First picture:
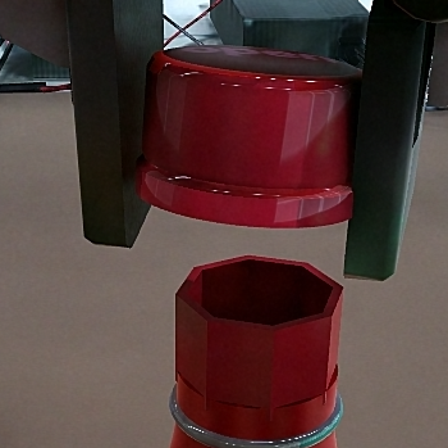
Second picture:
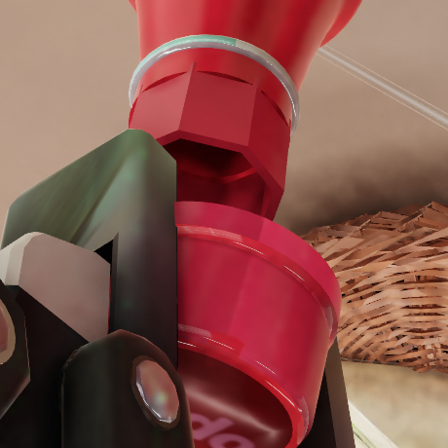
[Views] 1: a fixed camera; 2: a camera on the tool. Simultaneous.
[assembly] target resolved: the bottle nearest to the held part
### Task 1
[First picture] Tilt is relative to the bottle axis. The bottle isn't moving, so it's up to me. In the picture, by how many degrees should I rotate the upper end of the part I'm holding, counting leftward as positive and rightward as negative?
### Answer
4°
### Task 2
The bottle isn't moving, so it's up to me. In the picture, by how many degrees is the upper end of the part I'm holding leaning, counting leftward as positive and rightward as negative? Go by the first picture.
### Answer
-4°
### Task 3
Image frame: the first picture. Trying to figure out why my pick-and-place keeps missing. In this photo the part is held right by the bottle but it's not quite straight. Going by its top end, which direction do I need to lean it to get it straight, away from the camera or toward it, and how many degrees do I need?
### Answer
Toward the camera, 8°
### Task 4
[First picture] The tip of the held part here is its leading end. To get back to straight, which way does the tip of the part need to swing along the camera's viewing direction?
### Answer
Away from the camera
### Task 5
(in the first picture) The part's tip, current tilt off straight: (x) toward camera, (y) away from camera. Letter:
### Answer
x
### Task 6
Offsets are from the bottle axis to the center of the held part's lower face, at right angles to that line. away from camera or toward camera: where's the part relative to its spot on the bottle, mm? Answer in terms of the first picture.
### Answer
toward camera, 5.9 mm
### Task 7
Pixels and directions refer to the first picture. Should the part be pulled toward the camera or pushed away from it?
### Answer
pushed
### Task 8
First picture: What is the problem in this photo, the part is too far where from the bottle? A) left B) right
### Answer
A
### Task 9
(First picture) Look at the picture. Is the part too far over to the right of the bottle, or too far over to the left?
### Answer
left
